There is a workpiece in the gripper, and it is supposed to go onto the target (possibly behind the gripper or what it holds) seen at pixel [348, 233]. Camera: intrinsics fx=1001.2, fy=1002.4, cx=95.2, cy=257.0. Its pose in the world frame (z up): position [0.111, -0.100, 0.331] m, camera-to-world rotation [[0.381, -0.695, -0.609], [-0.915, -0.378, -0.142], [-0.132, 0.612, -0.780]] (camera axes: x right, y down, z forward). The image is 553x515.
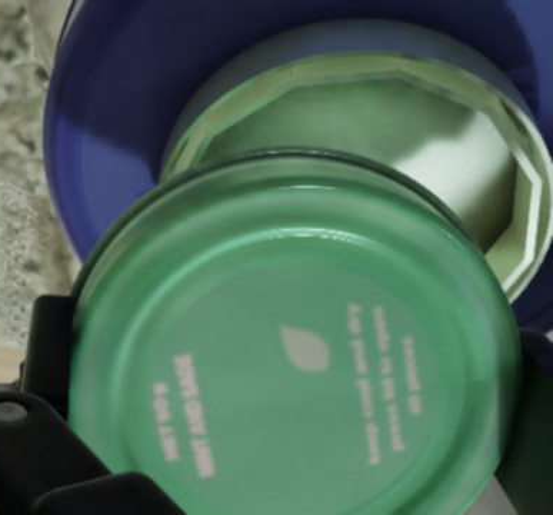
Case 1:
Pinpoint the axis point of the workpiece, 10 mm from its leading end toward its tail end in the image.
(288, 387)

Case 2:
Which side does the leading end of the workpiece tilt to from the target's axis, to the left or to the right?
left

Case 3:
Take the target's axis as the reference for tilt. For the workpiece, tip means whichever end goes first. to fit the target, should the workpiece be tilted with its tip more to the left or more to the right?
right

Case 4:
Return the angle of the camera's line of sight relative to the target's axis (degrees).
37°

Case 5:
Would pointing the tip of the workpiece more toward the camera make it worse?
No

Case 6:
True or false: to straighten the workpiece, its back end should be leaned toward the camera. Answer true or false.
false

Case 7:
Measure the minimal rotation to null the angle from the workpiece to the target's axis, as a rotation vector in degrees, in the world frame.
[2, -20, 0]

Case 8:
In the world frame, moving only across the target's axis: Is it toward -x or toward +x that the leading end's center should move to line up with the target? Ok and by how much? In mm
+x, 15.0 mm

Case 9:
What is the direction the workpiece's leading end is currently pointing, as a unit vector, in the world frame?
[-0.34, -0.03, -0.94]

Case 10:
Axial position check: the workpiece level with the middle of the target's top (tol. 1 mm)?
no

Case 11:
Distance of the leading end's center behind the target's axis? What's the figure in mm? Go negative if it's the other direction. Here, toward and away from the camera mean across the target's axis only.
9.7

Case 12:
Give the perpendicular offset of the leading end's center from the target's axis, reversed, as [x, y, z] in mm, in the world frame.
[15.0, -5.5, 0.0]

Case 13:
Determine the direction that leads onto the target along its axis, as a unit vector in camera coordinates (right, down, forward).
[0.13, -0.61, 0.78]

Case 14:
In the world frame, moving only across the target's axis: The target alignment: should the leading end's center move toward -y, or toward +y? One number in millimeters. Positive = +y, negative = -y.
-5.5

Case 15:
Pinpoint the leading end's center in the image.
(278, 360)

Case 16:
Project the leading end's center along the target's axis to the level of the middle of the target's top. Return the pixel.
(277, 280)
